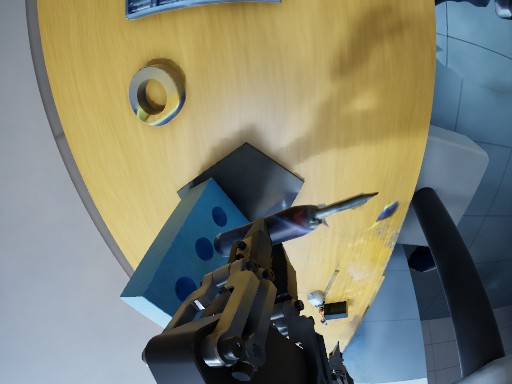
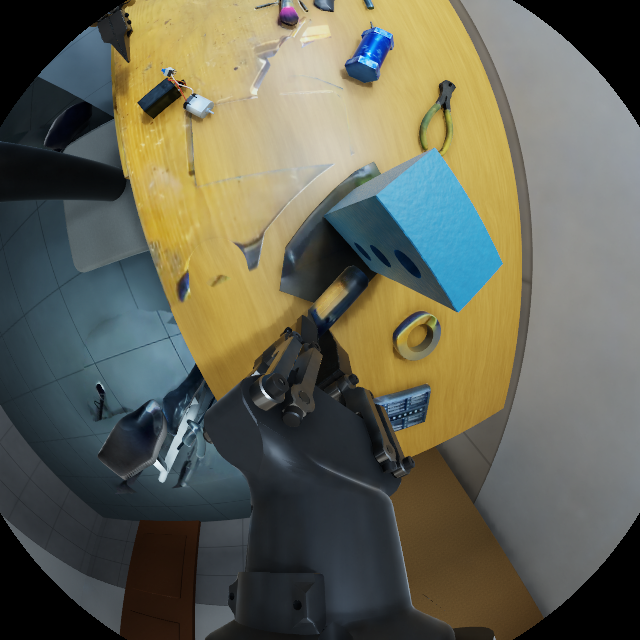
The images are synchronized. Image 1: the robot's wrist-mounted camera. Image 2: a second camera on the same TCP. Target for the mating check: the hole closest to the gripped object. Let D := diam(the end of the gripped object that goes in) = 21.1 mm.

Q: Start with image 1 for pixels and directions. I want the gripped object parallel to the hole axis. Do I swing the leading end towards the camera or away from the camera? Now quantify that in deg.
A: Towards, 6°

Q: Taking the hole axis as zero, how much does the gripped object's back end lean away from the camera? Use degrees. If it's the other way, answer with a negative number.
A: -6

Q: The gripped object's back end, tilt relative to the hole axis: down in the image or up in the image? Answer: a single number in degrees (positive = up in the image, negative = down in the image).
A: 0
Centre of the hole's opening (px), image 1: (204, 248)
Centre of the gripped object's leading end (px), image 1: (220, 246)
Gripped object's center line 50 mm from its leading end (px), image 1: (266, 231)
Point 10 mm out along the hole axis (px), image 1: (212, 246)
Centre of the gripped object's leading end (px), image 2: (361, 272)
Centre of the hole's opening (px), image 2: (380, 256)
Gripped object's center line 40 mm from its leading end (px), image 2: (324, 313)
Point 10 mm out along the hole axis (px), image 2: (370, 265)
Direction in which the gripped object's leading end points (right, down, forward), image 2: [0.68, -0.73, -0.07]
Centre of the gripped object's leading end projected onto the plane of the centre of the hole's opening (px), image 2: (380, 255)
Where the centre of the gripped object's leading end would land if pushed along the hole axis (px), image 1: (205, 250)
